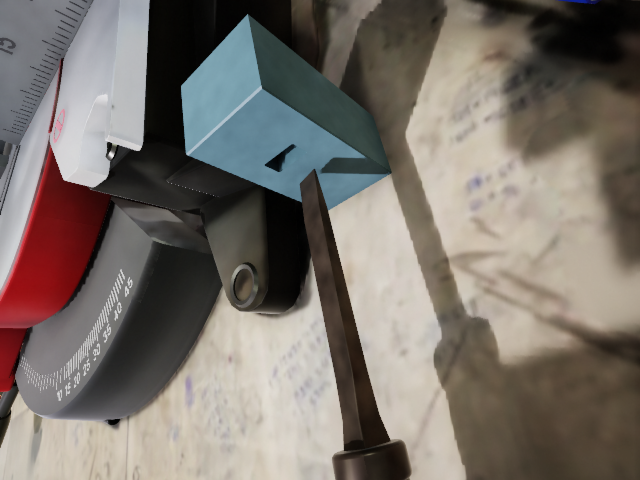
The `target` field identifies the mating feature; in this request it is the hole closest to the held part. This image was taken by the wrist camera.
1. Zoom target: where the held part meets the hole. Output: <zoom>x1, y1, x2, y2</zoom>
<zoom>240, 110, 370, 240</zoom>
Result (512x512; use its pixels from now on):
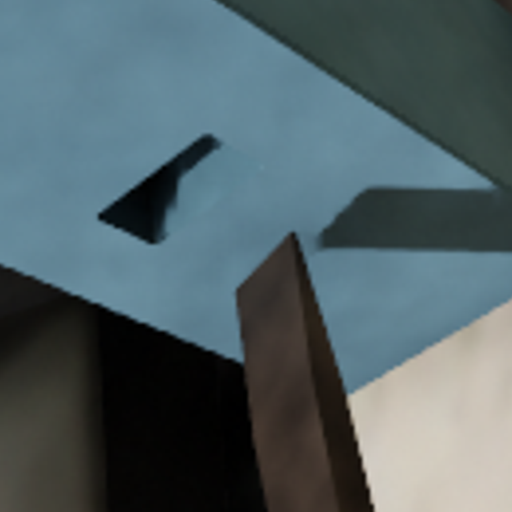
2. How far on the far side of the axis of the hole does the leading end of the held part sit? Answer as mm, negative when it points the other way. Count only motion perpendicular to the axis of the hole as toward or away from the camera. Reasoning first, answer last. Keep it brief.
Leading end at (264, 262), hole at (179, 192)
Gap along the axis ≈ 5.3 mm
Pushed straight in, it lands at (254, 215)
Its miss has a component of 38.3 px to the far side
Scale that way ≈ 6.51 px/mm
Offset = 38.3 / 6.51 = 5.9 mm
=> 5.9
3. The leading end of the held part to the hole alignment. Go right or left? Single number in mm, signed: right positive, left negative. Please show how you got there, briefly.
Leading end at (264, 262), hole at (179, 192)
Gap along the axis ≈ 5.3 mm
Pushed straight in, it lands at (254, 215)
Its miss has a component of 67.9 px right
Scale that way ≈ 10.87 px/mm
Offset = 67.9 / 10.87 = 6.2 mm
=> -6.2
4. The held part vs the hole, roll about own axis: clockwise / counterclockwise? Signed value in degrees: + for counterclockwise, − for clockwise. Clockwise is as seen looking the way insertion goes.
16
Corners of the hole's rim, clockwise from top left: (93, 217), (206, 132), (266, 166), (155, 246)
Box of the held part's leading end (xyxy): [233, 231, 297, 292]
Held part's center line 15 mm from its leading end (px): (296, 403)
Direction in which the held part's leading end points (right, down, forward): [-0.20, -0.89, 0.40]
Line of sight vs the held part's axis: 57°
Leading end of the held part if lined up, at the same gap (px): (189, 240)
